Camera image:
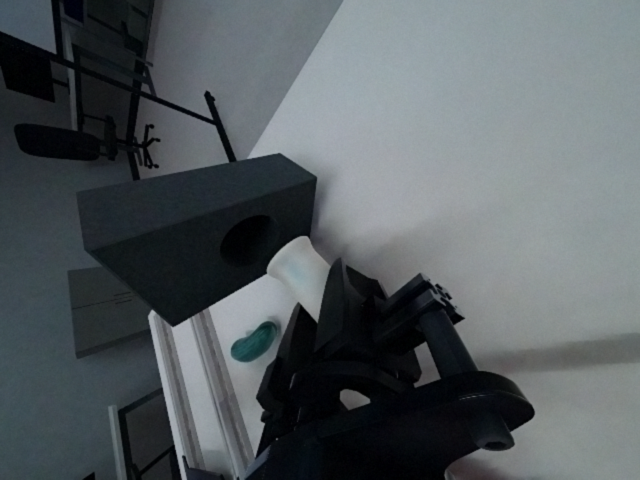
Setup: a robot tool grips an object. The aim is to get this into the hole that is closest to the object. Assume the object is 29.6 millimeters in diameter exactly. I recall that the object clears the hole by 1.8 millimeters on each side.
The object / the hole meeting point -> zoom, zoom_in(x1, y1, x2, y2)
zoom_in(180, 180, 330, 330)
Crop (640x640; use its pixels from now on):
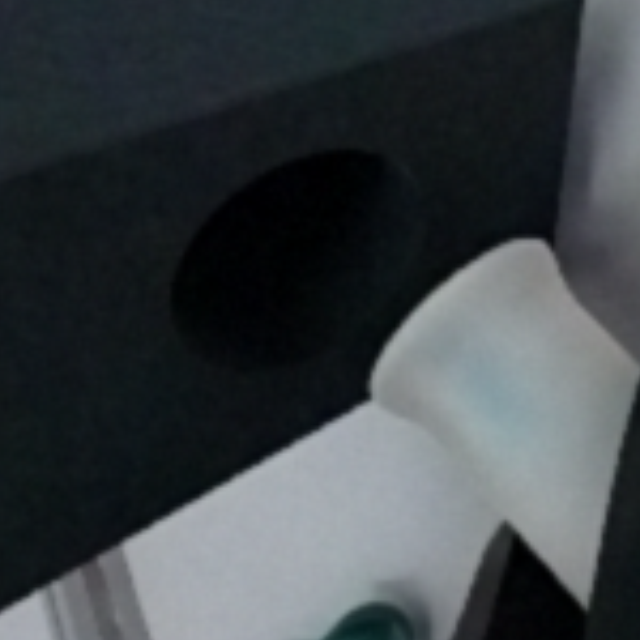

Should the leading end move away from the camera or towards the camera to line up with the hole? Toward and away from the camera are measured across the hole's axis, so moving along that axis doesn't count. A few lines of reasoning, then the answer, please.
Leading end at (460, 319), hole at (311, 266)
Gap along the axis ≈ 12.5 mm
Pushed straight in, it lands at (407, 263)
Its miss has a component of 58.7 px away from the camera
Scale that way ≈ 4.86 px/mm
Offset = 58.7 / 4.86 = 12.1 mm
So: Towards

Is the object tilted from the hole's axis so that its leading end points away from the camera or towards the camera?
Towards

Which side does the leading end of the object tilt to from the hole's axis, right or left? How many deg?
0°

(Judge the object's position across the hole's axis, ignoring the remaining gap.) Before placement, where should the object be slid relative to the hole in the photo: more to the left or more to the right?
It should be slid more to the left.

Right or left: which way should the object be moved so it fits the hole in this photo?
left
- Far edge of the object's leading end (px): (478, 345)
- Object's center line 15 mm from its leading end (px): (537, 401)
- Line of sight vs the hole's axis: 49°
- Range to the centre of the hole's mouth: 10.5 cm
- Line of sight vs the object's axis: 72°
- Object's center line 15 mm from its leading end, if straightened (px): (532, 395)
